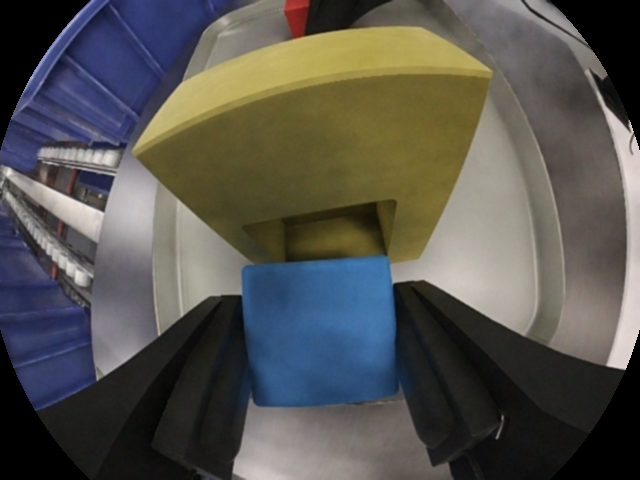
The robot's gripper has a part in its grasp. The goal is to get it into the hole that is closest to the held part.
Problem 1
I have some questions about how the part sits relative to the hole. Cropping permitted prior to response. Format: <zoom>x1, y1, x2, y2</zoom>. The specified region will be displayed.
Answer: <zoom>120, 110, 420, 410</zoom>
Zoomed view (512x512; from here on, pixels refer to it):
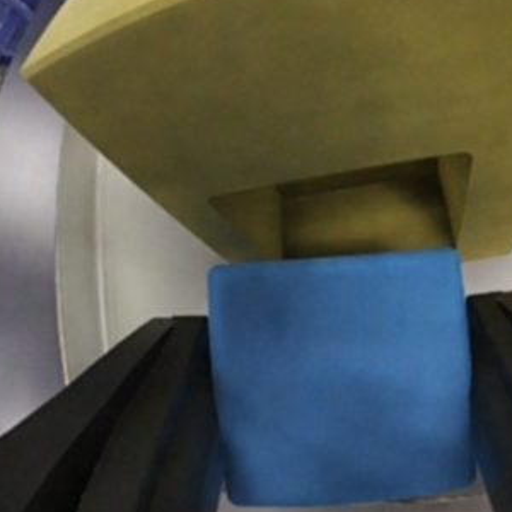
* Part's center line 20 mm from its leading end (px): (342, 378)
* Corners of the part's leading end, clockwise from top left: (203, 263), (461, 244), (413, 273), (253, 285)
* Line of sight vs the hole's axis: 64°
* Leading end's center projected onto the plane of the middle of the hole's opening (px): (330, 233)

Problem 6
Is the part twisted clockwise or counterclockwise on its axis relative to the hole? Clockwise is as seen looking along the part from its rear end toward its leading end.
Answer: Clockwise
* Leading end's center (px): (333, 270)
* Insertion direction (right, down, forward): [-0.08, -0.89, 0.45]
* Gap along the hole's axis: 0.0076 m

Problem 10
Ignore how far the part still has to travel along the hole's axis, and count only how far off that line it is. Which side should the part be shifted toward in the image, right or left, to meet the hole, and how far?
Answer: Right, 4.6 mm

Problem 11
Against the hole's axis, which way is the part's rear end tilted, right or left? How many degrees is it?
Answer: 0°
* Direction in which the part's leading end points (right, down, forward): [-0.08, -0.97, 0.24]
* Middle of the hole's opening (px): (354, 230)

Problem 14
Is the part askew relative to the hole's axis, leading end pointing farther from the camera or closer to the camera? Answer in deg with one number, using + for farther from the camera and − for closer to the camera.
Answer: -13

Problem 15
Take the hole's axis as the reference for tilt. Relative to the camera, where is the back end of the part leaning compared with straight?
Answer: Away from the camera
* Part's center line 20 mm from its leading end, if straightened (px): (342, 379)

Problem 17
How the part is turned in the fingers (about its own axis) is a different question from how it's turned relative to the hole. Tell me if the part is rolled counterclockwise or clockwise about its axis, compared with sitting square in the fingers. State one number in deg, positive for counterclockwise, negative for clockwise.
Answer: -1
